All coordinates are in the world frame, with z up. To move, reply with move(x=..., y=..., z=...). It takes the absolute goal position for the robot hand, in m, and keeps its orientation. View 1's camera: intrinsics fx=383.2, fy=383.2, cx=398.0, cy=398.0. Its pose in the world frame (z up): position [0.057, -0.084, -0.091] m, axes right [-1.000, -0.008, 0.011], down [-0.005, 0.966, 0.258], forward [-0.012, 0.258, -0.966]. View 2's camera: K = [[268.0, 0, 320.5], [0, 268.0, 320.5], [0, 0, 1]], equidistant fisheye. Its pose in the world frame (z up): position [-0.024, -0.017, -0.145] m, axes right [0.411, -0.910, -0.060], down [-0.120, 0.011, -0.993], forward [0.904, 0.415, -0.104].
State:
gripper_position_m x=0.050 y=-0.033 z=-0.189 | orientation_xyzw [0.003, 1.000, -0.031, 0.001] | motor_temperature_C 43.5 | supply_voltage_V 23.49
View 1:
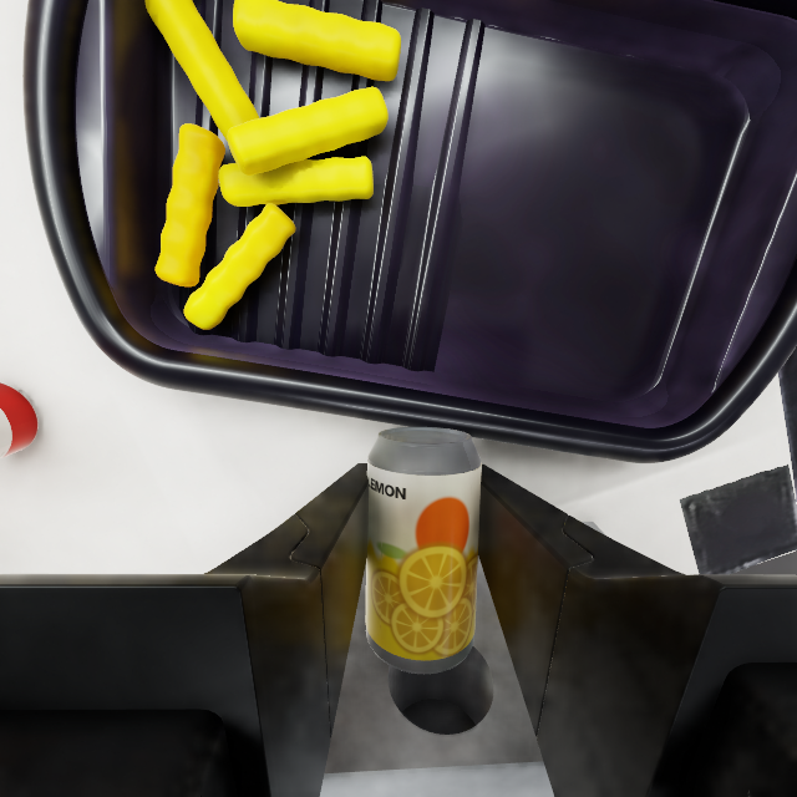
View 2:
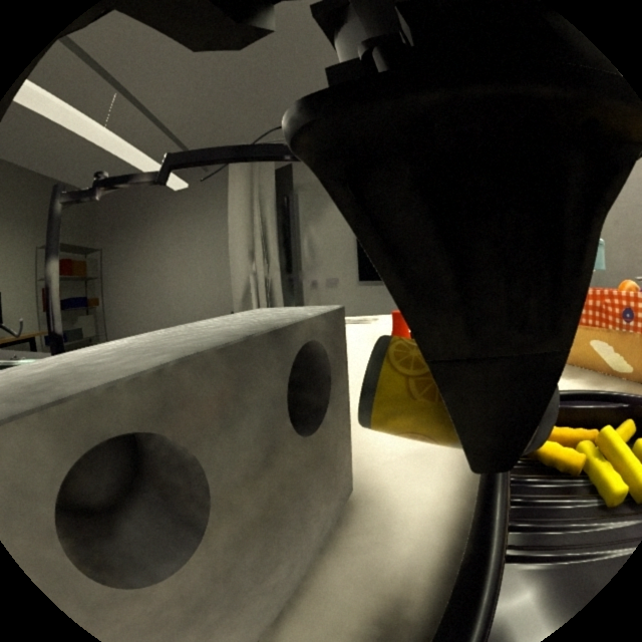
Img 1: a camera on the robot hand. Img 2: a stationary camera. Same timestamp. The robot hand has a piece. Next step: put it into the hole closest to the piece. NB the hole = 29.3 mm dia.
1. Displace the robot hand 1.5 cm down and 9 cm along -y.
move(x=0.050, y=-0.123, z=-0.204)
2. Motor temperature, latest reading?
43.5 C
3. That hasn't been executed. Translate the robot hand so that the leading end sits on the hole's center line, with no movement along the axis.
move(x=0.044, y=-0.033, z=-0.191)
